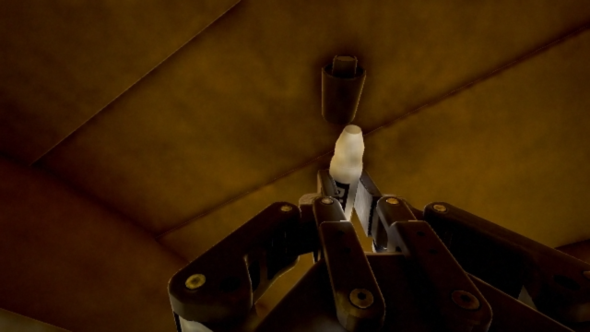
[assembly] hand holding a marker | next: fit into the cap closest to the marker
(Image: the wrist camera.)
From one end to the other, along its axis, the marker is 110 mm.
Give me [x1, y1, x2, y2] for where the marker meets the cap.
[300, 80, 410, 190]
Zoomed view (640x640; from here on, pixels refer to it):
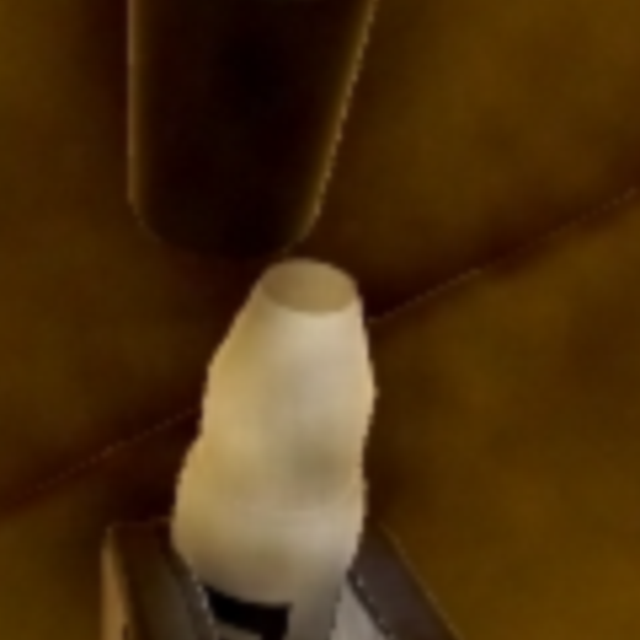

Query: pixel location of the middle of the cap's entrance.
[222, 207]

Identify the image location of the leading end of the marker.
[308, 287]

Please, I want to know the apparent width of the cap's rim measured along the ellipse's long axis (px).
179

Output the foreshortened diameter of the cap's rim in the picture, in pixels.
92

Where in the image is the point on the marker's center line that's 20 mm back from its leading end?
[275, 470]

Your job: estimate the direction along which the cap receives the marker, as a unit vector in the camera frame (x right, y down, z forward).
[0.01, -0.76, -0.65]

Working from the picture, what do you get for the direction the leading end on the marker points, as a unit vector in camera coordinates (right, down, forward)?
[0.02, -0.75, -0.66]

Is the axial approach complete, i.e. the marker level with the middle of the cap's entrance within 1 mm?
No

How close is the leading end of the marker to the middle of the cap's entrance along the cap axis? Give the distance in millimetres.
5.3 mm

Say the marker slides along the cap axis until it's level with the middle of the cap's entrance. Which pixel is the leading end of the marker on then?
[317, 231]

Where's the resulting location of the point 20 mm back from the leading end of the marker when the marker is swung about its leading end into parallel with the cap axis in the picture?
[276, 472]

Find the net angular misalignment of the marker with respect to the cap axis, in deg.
1
